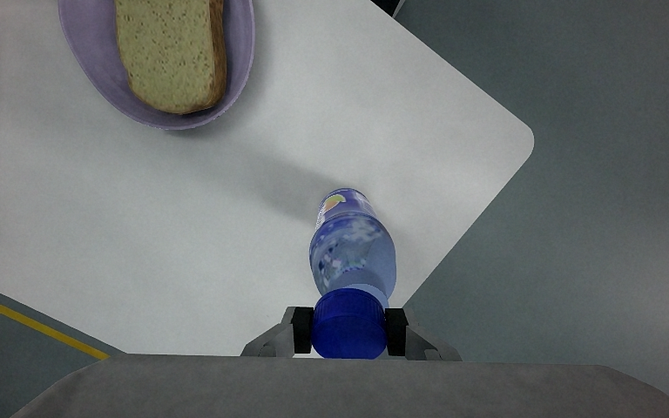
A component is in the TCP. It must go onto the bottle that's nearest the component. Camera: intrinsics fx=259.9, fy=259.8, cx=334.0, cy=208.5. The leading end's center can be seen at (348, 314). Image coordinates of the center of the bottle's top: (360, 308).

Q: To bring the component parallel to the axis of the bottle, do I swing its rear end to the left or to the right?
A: Right
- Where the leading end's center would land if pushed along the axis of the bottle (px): (348, 309)
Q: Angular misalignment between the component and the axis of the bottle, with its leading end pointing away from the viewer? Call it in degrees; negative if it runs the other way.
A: -10
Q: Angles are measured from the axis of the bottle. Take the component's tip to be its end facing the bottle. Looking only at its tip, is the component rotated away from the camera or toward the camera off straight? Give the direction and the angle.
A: Toward the camera, 10°
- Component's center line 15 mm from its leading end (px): (349, 337)
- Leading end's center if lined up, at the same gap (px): (361, 313)
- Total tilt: 11°
